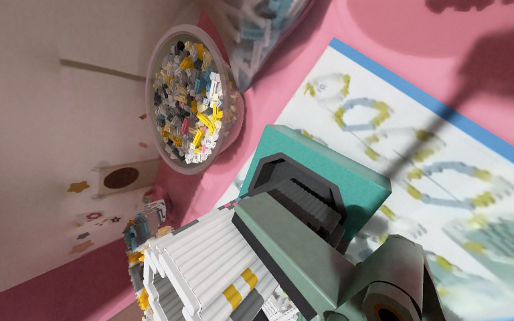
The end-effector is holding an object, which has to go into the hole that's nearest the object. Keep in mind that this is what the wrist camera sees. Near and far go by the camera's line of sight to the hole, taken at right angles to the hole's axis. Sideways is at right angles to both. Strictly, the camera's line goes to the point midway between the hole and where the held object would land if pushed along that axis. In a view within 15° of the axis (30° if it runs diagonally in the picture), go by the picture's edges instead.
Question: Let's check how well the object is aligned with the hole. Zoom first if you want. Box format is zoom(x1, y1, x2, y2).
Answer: zoom(160, 11, 470, 321)
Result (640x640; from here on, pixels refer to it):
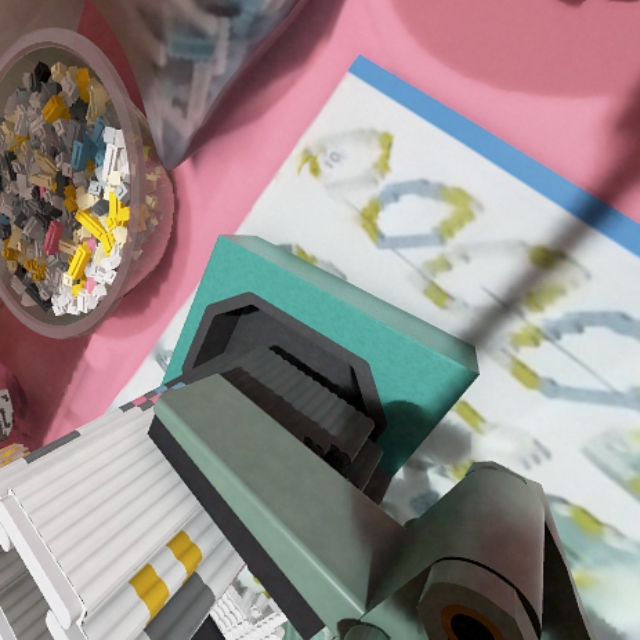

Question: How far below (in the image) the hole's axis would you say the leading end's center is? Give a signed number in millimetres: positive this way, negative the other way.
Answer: 17

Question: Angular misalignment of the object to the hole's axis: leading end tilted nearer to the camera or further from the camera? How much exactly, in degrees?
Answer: Nearer, 3°

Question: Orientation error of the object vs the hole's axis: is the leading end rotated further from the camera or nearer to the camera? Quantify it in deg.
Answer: Nearer, 3°

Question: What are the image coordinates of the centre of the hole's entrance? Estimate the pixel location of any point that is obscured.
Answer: x=266, y=392

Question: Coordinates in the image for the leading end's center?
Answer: x=280, y=436

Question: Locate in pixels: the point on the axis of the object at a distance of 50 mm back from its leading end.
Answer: x=208, y=509

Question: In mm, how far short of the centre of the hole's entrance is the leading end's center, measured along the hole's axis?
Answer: 12 mm

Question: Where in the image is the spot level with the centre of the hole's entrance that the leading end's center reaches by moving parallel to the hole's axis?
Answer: x=291, y=424
